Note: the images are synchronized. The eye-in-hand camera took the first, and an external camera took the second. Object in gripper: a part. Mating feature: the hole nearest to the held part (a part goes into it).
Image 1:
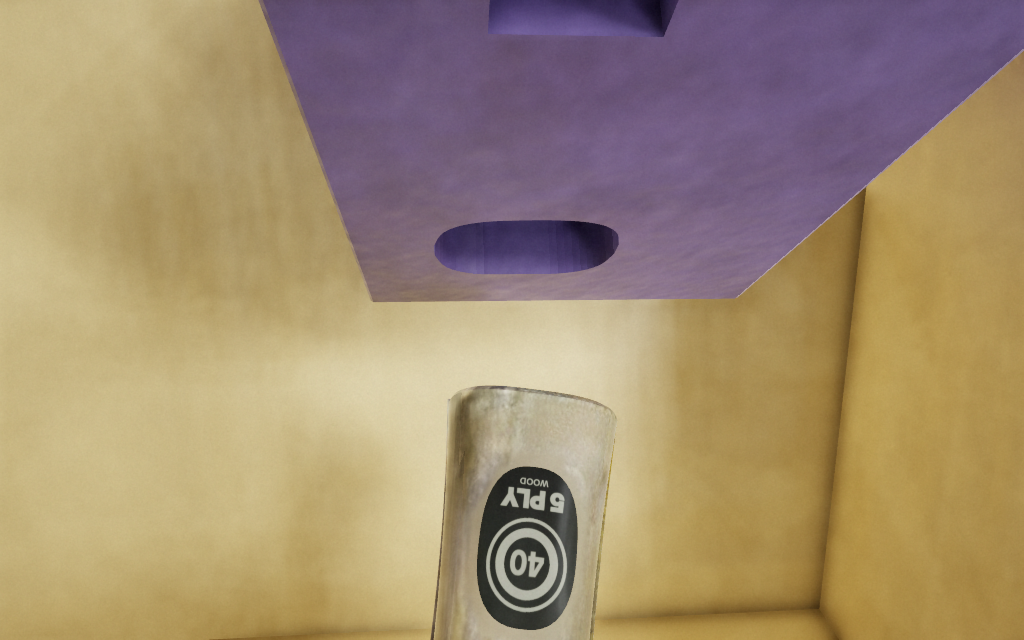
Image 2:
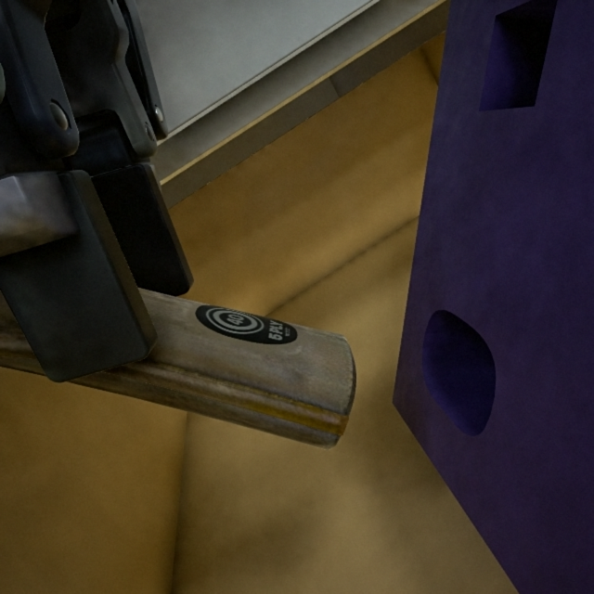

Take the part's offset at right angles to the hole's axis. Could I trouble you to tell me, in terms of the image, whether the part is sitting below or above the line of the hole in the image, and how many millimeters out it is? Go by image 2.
Below, 4.2 mm
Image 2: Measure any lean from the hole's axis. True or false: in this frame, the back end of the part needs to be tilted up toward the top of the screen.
False
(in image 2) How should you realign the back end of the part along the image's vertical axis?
Tilt it down
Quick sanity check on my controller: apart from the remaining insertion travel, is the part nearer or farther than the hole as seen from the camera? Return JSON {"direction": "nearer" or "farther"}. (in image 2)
{"direction": "farther"}
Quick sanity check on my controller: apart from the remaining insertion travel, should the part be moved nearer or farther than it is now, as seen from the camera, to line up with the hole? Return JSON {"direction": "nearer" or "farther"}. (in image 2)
{"direction": "nearer"}
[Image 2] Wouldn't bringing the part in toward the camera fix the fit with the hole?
Yes
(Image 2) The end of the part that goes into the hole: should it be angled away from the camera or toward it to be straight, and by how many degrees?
Away from the camera, 2°
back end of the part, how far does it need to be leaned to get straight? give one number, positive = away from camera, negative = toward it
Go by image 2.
-2°
